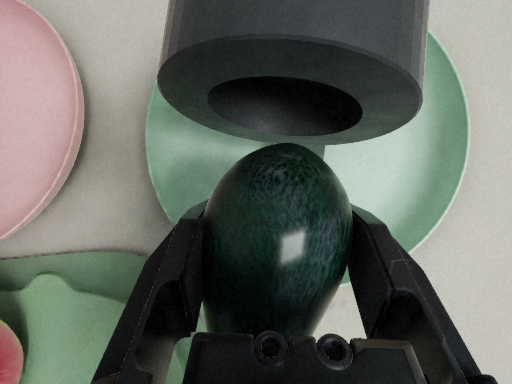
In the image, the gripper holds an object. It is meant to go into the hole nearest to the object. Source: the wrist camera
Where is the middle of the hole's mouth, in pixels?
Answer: (283, 113)
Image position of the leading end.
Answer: (294, 144)
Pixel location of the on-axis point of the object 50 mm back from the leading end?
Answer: (267, 267)
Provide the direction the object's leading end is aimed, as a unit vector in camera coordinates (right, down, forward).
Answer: [0.22, -0.97, 0.08]
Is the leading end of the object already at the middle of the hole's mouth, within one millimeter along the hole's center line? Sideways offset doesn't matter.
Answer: no
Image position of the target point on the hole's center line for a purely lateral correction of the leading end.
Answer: (280, 139)
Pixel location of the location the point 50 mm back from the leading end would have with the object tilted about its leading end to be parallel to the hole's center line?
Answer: (280, 269)
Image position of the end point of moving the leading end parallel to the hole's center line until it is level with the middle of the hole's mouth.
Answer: (297, 120)
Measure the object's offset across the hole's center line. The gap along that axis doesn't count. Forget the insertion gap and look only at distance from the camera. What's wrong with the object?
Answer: Too far from the camera.
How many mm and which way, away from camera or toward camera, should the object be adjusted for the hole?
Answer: 6.4 mm toward the camera.
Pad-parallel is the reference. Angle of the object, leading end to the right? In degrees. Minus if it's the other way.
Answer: +11
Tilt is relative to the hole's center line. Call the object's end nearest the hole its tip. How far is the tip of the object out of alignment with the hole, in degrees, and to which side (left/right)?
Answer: 6 degrees, right
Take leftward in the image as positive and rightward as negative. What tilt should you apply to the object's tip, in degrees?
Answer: 6°
